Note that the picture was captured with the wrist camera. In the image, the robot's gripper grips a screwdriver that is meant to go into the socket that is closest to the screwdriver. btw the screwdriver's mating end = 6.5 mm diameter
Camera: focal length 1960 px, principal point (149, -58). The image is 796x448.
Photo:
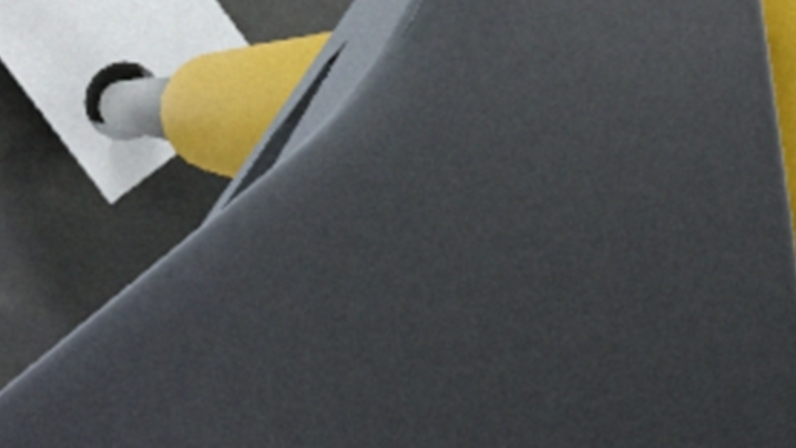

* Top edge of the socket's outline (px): (124, 61)
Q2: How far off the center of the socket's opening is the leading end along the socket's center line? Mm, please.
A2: Can't tell exactly from nearly end-on: probably 0 to 13 mm. A look from the side would help.
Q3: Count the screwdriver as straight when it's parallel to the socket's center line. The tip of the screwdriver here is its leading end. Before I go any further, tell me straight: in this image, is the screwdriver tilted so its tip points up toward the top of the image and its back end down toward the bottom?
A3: No
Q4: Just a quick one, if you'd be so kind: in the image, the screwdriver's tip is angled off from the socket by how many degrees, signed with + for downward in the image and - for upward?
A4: +6.7°
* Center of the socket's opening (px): (124, 101)
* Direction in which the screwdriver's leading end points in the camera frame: [-0.10, 0.08, 0.99]
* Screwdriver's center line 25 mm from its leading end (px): (141, 106)
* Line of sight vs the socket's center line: 10.2°
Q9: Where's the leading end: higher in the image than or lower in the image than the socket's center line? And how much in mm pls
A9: 0 mm
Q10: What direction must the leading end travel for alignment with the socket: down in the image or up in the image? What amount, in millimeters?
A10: 0 mm
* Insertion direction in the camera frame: [-0.15, -0.04, 0.99]
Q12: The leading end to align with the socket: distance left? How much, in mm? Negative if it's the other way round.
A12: 0
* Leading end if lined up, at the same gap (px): (125, 102)
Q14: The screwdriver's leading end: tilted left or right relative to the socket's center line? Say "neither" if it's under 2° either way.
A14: Right
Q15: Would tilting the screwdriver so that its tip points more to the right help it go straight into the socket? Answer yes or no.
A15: no
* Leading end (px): (123, 105)
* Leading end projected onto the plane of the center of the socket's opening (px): (122, 104)
